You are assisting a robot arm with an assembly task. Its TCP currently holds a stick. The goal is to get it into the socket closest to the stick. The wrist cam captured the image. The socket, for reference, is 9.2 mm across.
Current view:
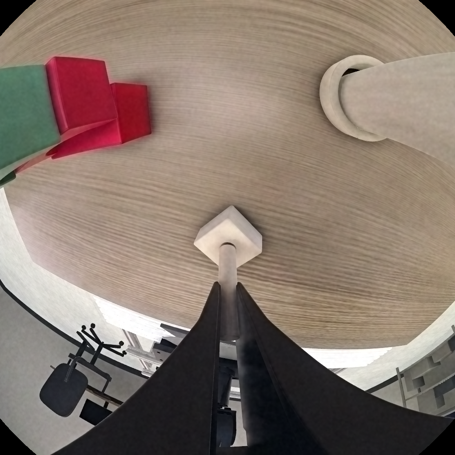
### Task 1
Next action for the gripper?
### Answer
Tilt the stick's back end 11° left and 8° towards the camera, pivoting on its leading end. Shift the stick 4.4 mm away from the camera. Then push it straight in.
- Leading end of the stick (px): [227, 249]
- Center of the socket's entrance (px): [227, 249]
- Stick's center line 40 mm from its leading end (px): [228, 319]
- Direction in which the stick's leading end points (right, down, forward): [-0.01, -0.68, 0.73]
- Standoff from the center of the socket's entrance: 5.6 mm
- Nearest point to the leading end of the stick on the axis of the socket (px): [226, 255]
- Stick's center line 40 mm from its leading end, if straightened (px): [212, 311]
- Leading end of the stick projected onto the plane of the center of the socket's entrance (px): [228, 243]
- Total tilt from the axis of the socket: 14°
